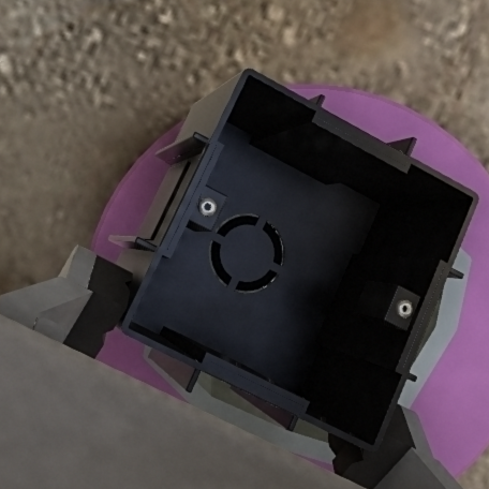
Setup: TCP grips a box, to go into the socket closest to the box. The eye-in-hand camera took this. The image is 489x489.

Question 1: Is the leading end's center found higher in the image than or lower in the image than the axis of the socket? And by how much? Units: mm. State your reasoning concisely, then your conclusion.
Leading end at (245, 253), socket at (305, 308)
Gap along the axis ≈ 22.4 mm
Pushed straight in, it lands at (241, 243)
Its miss has a component of 64.2 px toward the top of the picture
Scale that way ≈ 3.22 px/mm
Offset = 64.2 / 3.22 = 19.9 mm
Answer: higher, 19.9 mm
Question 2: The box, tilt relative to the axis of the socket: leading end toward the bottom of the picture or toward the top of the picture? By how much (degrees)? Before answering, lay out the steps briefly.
Leading end at (245, 253)
30 mm back along its center line: (284, 256)
If it were straight, that would be at (252, 269)
The difference has a component of 12.0 px toward the top of the picture
At about 4.14 px/mm, that's 12.0 / 4.14 = 2.9 mm
Its tail end leans asin(2.9 / 30) = 6° that way, so its leading end points toward the bottom of the picture
Answer: down, 6 degrees
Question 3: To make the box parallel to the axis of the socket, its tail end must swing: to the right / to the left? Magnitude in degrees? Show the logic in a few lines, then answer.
Leading end at (245, 253)
30 mm back along its center line: (284, 256)
If it were straight, that would be at (252, 269)
The difference has a component of 32.8 px to the right
At about 4.18 px/mm, that's 32.8 / 4.18 = 7.8 mm
Its tail end leans asin(7.8 / 30) = 15° that way, so its leading end points to the left
Answer: left, 15 degrees
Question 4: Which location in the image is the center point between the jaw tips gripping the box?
(234, 346)
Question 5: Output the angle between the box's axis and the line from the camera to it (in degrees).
18 degrees
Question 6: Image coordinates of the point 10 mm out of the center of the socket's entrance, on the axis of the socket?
(309, 315)
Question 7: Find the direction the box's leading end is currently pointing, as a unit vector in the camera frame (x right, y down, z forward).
[-0.20, 0.09, 0.98]
